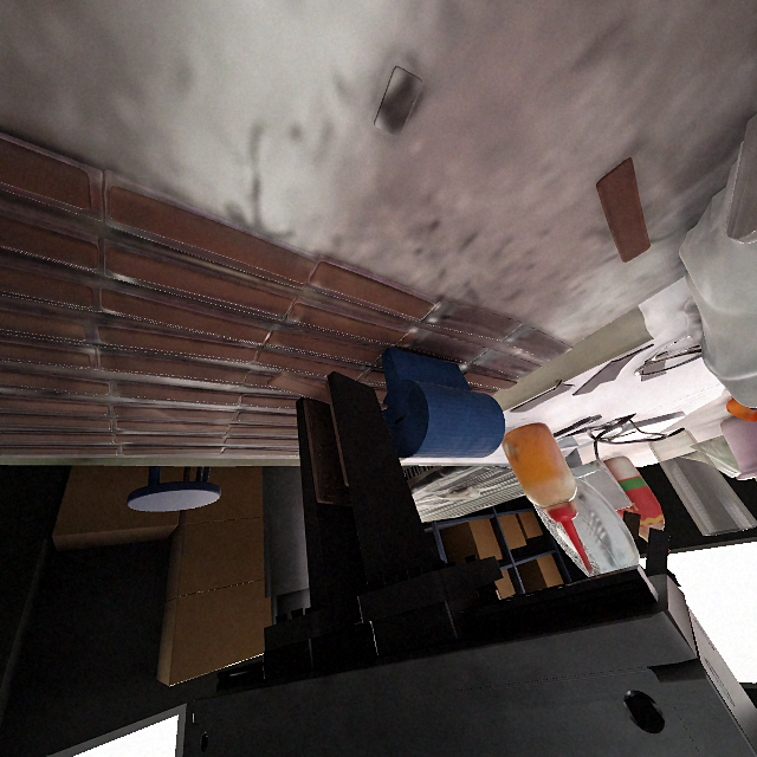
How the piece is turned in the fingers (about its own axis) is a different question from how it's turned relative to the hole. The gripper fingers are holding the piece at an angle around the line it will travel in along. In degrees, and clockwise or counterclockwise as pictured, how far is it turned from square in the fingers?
9 degrees, clockwise

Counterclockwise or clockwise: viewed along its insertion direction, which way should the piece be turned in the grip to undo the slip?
It should be turned counterclockwise in the grip.

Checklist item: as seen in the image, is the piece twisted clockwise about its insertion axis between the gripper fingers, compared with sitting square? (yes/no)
Yes

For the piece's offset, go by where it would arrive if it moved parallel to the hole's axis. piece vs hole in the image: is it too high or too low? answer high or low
high

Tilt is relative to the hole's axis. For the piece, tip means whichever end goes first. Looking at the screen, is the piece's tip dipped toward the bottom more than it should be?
Yes

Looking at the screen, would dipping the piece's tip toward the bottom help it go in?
No

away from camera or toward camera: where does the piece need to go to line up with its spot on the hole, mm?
toward camera, 3.5 mm

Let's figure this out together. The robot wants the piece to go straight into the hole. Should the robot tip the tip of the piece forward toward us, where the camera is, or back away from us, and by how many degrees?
Forward toward us, 15 degrees.

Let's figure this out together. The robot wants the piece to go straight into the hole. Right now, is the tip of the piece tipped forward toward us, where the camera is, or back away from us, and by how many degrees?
Back away from us, 15 degrees.

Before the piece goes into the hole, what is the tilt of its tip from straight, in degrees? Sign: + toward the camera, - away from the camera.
-15°
